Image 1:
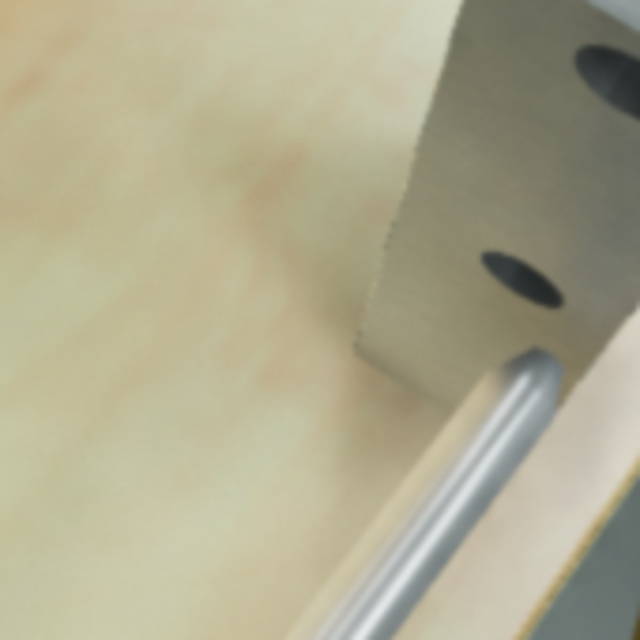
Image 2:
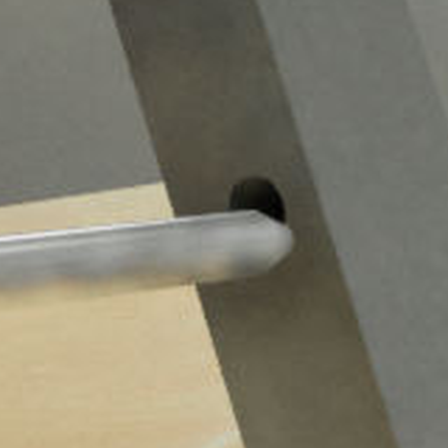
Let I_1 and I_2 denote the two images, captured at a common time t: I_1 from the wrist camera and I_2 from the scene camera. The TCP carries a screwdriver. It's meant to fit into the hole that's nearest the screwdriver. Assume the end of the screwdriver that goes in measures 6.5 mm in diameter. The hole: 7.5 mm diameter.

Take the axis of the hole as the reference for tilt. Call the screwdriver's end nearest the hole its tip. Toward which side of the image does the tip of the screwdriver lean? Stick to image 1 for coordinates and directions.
Right
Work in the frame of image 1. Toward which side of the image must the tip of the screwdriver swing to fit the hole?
Left
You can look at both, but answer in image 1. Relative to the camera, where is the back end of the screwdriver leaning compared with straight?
Toward the camera
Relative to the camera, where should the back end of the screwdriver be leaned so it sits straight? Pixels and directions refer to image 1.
Away from the camera
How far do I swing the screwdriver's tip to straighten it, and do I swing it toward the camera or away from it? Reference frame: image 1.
4.9°, toward the camera
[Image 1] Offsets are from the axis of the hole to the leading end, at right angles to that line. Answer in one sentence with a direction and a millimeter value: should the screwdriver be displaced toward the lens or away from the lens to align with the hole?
It should be displaced 3.9 mm toward the lens.
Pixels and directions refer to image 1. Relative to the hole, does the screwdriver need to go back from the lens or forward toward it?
Forward toward the lens, 3.9 mm.
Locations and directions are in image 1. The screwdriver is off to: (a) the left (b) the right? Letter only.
b
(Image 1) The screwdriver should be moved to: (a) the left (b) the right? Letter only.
a
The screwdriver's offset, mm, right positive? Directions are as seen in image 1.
5.0 mm
